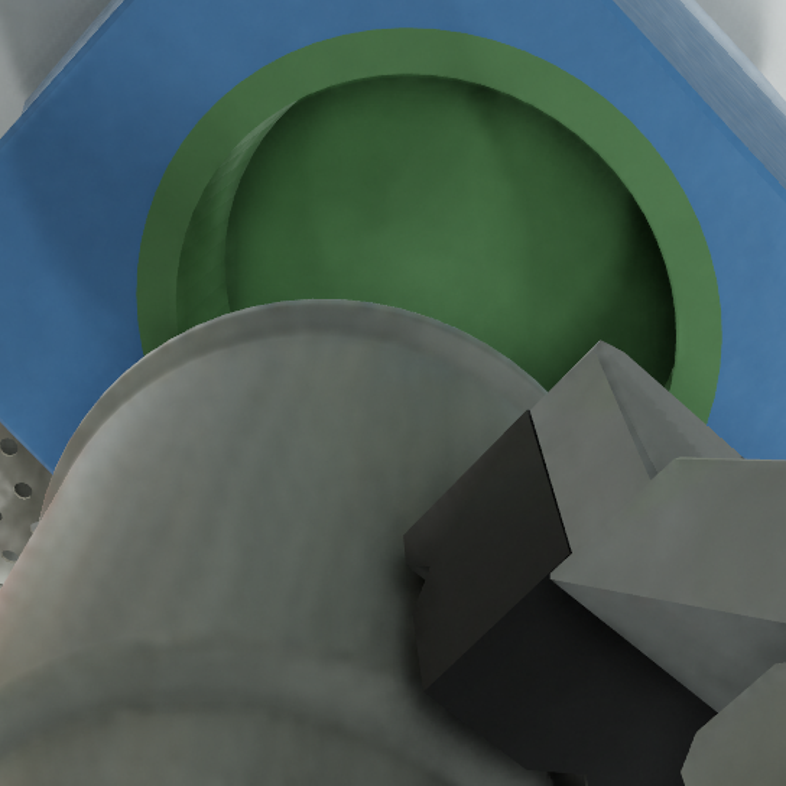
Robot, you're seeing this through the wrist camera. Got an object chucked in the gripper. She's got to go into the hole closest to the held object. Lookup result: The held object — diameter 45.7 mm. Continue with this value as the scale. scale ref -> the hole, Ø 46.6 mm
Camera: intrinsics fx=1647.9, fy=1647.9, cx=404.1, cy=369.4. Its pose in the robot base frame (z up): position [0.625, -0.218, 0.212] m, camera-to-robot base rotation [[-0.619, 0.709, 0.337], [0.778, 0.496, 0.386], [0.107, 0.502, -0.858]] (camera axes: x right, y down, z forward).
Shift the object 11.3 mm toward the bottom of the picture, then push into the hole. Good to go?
No. That move goes the wrong way. Tilt the object's back end 10° to the left and 3° toward the bottom of the picture, pivoting on its leading end. Shift the object 11.3 mm toward the top of the picture. Then guide it straight in.
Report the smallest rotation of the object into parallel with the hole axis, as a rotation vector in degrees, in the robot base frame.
[6, 8, 3]
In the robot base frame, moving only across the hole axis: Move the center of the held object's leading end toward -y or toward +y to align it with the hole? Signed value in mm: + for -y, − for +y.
6.5
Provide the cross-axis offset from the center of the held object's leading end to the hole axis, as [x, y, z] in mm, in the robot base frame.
[-9.1, -6.5, -1.8]
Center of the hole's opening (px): (417, 330)
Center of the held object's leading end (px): (332, 579)
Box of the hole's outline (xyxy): [177, 73, 676, 561]
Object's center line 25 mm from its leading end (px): (293, 741)
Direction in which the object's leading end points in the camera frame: [0.06, -0.29, 0.95]
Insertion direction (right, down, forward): [0.23, -0.34, 0.91]
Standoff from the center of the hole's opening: 27.9 mm
